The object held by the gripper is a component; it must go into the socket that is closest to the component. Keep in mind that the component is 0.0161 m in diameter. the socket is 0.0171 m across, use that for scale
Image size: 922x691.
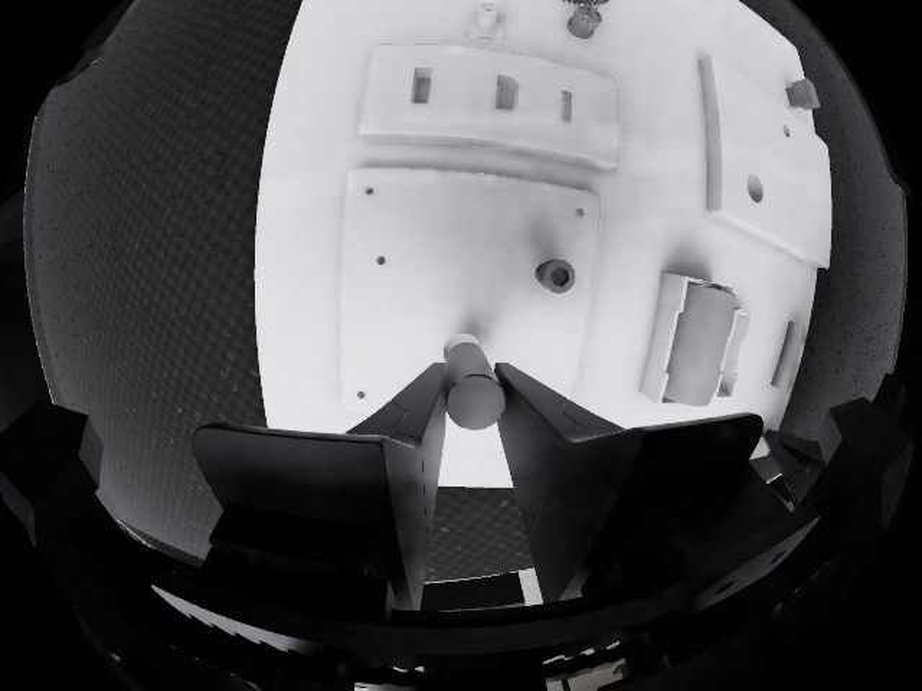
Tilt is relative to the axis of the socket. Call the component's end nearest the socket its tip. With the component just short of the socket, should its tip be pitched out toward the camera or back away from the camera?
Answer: Out toward the camera
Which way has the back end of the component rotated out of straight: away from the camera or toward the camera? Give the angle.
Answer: Toward the camera, 5.3°
